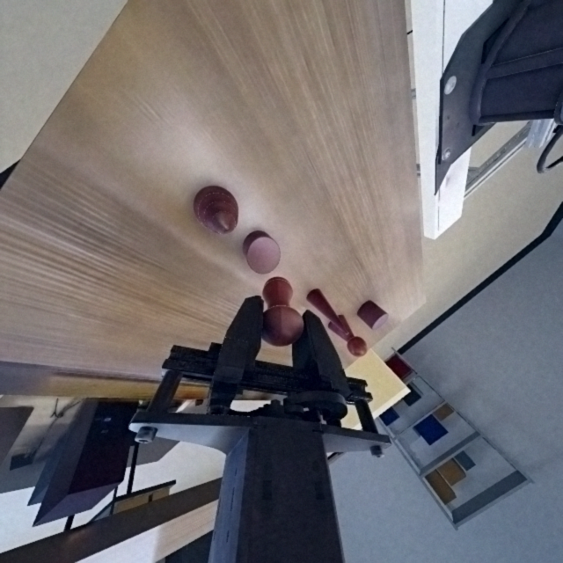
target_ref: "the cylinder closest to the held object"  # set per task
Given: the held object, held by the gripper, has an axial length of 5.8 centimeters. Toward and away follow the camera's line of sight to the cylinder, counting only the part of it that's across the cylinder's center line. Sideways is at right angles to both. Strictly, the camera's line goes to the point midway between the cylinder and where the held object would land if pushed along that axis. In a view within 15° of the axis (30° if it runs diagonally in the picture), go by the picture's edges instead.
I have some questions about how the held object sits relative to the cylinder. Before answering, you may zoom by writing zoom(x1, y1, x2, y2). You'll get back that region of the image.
zoom(210, 210, 370, 370)
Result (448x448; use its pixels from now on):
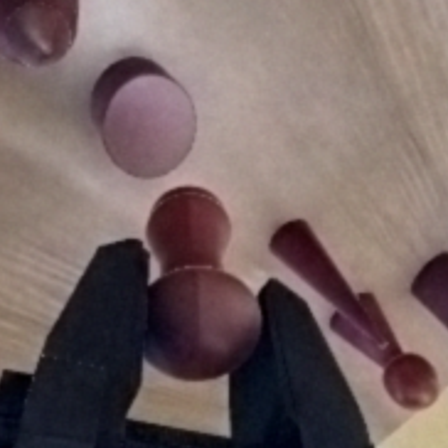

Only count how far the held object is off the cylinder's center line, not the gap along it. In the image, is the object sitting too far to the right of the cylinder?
No

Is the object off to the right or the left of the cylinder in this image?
The left

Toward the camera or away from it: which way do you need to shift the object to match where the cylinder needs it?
Toward

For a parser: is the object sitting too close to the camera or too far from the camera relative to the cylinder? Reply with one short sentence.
It is too far from the camera.

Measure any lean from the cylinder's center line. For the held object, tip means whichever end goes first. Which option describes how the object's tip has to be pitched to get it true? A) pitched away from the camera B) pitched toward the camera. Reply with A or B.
B

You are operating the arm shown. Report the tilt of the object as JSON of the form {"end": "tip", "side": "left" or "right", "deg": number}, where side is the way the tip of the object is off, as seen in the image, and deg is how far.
{"end": "tip", "side": "right", "deg": 13.6}
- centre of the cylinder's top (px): (151, 130)
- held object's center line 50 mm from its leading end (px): (198, 336)
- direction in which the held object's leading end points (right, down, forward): [-0.07, -0.48, 0.88]
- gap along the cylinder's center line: 36.2 mm
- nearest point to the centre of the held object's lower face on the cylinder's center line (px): (192, 185)
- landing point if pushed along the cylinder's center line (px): (148, 160)
